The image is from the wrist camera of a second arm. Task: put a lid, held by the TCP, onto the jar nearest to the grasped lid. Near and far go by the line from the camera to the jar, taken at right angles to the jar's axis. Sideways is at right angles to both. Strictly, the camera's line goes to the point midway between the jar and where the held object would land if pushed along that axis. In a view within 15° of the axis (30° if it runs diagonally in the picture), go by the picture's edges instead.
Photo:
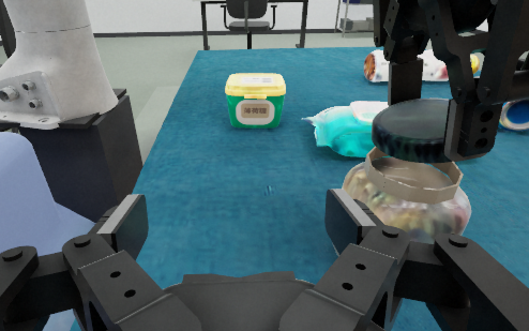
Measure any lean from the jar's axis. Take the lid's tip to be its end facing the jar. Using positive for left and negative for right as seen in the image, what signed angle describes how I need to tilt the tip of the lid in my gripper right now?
9°

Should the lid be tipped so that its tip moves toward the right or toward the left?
Its tip should move toward the left.

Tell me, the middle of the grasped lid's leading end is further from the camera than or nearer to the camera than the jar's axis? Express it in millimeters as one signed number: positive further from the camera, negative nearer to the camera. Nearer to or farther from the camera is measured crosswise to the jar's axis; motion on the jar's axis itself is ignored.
7

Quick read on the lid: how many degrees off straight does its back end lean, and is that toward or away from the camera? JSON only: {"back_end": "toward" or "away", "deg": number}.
{"back_end": "toward", "deg": 7}

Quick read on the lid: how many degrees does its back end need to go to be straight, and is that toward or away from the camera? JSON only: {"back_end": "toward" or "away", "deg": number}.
{"back_end": "away", "deg": 7}
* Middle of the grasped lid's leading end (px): (423, 136)
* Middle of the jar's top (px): (412, 163)
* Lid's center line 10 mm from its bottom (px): (424, 123)
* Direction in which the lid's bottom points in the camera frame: [0.21, 0.85, 0.49]
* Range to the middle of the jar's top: 25.3 cm
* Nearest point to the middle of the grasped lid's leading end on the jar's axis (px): (420, 139)
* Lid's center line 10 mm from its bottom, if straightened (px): (427, 123)
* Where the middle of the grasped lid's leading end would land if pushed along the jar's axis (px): (416, 159)
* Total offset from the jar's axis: 7 mm
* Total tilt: 11°
